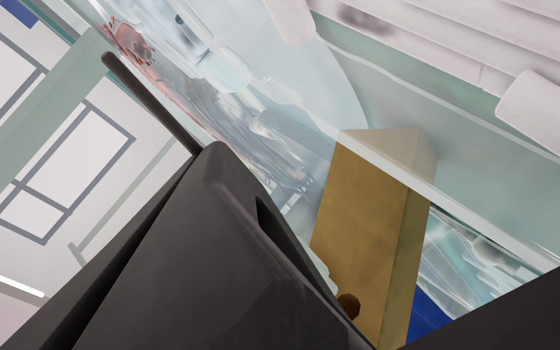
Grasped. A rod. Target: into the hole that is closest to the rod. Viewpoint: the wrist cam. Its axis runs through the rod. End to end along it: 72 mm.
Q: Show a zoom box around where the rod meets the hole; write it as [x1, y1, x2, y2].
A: [300, 240, 400, 340]
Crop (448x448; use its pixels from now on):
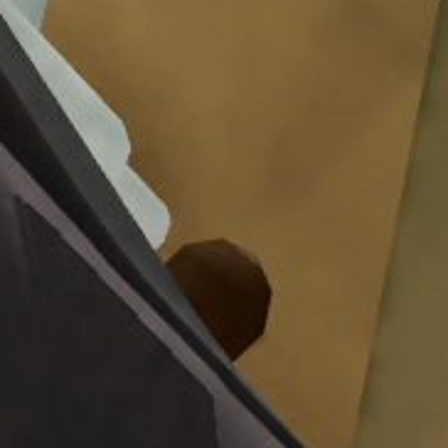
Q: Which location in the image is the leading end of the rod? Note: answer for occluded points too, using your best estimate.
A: [147, 233]
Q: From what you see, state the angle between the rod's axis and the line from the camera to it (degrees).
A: 44
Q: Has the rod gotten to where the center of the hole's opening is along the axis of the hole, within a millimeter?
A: No
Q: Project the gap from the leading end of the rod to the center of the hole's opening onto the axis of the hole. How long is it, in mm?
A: 6.7 mm
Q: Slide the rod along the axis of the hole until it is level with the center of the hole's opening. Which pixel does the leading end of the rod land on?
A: [197, 272]
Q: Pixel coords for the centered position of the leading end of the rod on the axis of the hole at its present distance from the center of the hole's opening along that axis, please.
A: [158, 265]
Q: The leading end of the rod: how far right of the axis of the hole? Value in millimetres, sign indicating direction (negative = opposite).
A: -0.5
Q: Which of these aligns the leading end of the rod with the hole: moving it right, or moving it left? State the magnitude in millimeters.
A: 0.5 mm right
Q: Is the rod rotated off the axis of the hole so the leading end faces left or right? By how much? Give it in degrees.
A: 6 degrees right
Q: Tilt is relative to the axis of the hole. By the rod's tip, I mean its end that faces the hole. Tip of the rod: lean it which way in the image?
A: Left
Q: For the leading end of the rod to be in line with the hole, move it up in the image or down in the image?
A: Down
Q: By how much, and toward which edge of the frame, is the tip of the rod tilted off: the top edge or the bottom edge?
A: 14° toward the bottom edge
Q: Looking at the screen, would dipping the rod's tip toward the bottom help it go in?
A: No
